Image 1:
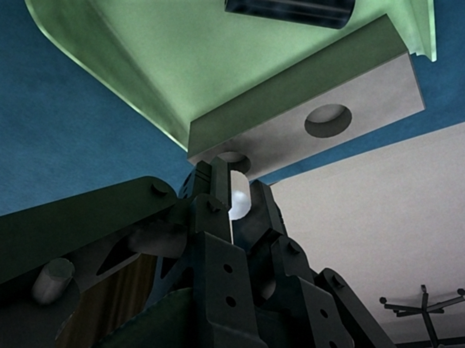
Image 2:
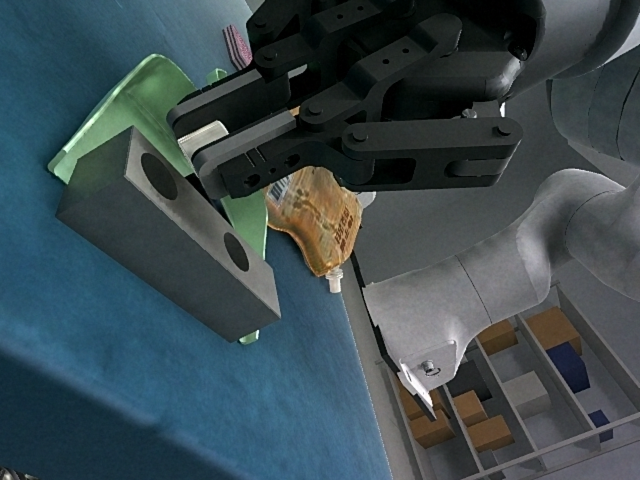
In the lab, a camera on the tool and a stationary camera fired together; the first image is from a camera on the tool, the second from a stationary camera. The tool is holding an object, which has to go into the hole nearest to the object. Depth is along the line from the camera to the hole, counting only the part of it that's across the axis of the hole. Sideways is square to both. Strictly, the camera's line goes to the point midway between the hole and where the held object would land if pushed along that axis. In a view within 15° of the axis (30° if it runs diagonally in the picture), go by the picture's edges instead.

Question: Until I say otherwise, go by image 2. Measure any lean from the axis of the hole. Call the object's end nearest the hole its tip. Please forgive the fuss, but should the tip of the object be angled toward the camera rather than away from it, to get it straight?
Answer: No
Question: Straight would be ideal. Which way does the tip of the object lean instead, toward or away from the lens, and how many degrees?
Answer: Toward the lens, 23°
